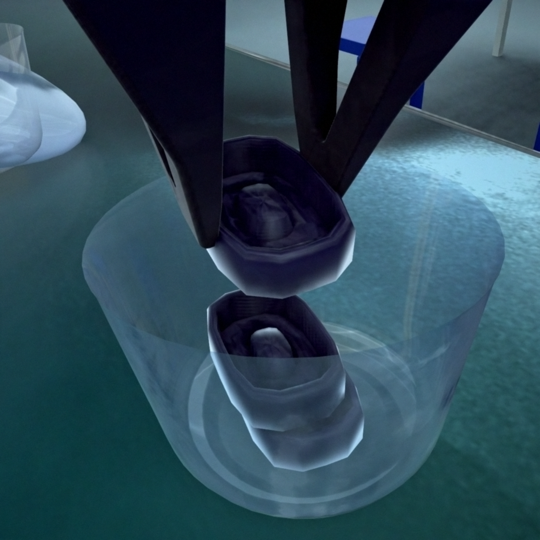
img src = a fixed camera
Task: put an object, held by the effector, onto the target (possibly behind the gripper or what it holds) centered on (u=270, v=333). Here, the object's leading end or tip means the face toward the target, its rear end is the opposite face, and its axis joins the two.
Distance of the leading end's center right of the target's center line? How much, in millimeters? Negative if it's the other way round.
-0.5

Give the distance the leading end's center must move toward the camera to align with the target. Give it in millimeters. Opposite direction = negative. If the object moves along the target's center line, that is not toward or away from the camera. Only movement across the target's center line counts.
0.3

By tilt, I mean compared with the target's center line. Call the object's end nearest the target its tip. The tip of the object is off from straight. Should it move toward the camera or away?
toward

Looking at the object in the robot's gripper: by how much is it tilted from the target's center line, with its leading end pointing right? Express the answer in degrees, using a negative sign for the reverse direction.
-1.3

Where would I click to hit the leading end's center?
(263, 230)

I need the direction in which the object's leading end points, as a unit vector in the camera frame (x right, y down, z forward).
[0.01, 0.72, 0.69]

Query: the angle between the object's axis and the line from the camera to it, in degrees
50.3

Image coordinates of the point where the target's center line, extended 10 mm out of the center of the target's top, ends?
(269, 306)

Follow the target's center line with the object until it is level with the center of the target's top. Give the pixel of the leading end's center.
(268, 333)

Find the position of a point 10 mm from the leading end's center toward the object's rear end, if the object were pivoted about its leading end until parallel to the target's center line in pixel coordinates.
(262, 195)

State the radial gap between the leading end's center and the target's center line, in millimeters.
0.6
